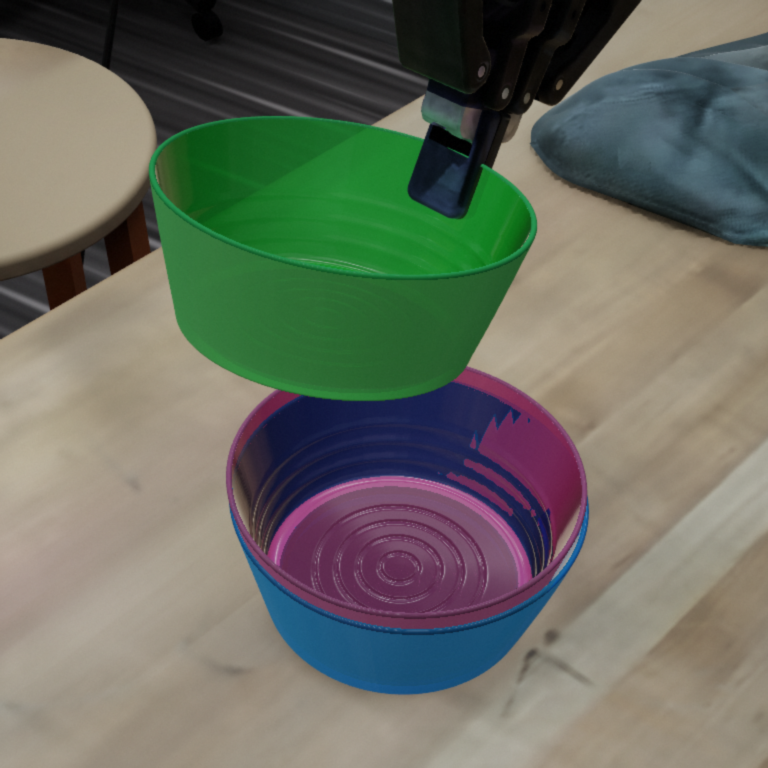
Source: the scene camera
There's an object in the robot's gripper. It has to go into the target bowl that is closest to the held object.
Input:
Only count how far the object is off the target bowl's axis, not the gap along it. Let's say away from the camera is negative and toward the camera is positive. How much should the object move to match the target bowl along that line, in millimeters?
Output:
+17.5 mm

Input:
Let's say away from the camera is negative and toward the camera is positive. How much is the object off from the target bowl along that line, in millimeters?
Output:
-17.5 mm

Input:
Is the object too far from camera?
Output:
Yes

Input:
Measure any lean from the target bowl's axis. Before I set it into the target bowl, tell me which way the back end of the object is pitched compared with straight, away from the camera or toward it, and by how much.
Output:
Away from the camera by 13.4°

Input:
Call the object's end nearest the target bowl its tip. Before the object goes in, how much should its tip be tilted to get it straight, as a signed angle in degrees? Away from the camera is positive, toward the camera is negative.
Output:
+13.4°

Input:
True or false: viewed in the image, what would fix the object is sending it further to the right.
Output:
True

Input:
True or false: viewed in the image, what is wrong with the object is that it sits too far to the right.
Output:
False

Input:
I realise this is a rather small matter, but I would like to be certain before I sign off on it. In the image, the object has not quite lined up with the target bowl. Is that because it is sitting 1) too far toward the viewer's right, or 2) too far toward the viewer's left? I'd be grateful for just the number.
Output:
2

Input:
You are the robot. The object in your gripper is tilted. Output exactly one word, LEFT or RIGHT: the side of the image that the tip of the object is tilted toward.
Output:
LEFT

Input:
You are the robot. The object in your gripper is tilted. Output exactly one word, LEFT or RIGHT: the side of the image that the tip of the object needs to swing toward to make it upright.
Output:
RIGHT

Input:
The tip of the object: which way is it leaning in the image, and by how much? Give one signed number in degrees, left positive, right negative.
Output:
6.1°
